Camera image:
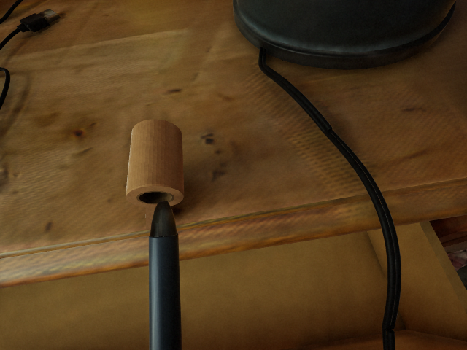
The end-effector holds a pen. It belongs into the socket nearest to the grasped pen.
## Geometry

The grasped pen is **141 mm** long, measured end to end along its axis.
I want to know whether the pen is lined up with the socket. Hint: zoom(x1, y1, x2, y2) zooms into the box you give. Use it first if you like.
zoom(100, 140, 250, 290)
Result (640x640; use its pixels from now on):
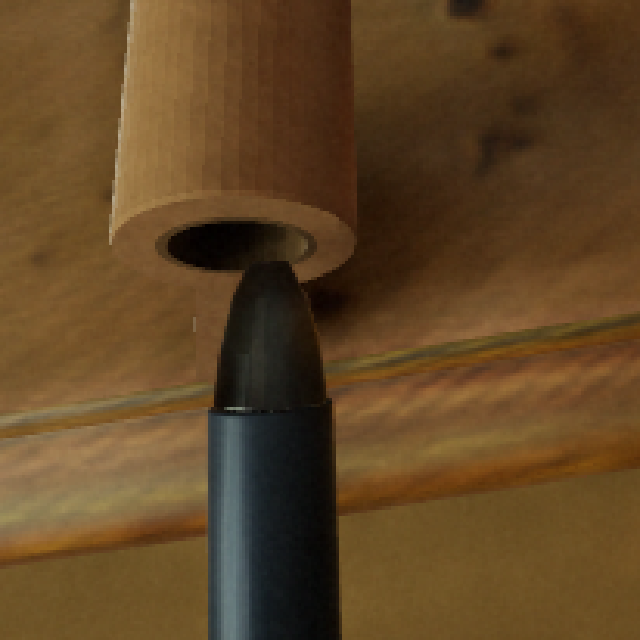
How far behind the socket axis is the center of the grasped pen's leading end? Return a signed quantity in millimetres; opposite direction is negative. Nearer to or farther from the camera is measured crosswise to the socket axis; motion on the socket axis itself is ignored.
-3.1
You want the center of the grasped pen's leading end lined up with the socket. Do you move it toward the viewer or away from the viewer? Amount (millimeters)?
3.1 mm away
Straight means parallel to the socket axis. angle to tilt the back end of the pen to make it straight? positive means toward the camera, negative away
+15°
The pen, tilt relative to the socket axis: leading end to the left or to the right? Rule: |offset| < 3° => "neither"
neither
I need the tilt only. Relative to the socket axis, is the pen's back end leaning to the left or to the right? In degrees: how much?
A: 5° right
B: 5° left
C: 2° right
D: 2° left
C
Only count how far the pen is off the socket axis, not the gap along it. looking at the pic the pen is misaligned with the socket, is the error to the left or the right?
to the right
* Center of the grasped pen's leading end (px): (268, 259)
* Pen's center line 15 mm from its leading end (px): (271, 438)
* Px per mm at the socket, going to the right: 11.7
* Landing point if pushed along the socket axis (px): (269, 233)
